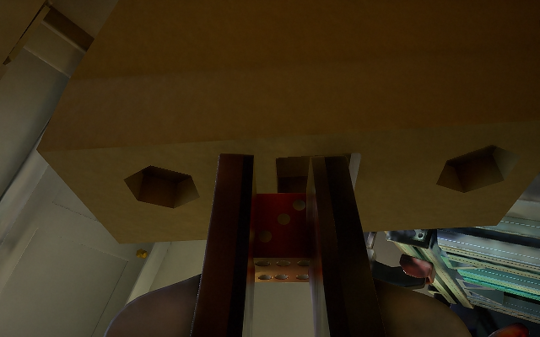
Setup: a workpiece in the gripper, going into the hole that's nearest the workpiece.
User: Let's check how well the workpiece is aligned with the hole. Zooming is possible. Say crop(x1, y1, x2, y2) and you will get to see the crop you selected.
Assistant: crop(180, 30, 480, 330)
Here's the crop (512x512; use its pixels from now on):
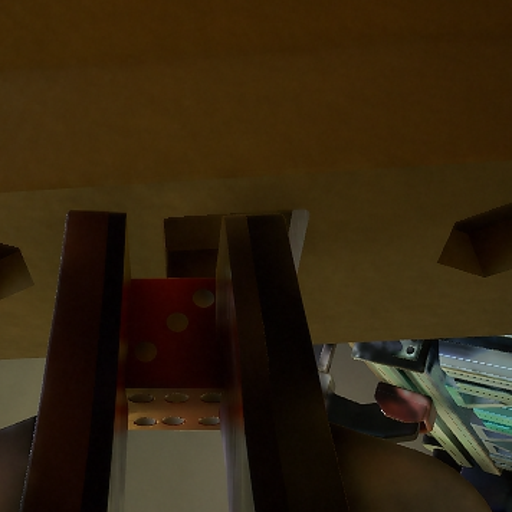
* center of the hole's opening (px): (232, 255)
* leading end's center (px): (173, 305)
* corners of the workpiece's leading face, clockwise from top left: (111, 275), (233, 274), (227, 330), (120, 331)
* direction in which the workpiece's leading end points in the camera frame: [0.02, -0.80, 0.60]
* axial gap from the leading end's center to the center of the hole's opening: 12 mm
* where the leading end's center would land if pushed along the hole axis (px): (170, 233)
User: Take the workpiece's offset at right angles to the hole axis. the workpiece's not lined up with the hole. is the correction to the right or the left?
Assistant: to the right
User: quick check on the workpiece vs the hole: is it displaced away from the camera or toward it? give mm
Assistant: toward the camera, 6 mm
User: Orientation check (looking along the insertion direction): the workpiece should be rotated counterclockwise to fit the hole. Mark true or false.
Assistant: True
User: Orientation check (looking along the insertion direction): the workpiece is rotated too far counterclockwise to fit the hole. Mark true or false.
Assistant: False
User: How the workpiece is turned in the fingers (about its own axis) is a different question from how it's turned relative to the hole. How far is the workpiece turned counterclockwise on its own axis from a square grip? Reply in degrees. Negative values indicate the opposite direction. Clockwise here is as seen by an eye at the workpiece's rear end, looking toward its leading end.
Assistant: +1.7
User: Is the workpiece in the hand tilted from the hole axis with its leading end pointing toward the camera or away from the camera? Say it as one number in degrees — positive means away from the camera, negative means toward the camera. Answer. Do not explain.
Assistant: -0.5
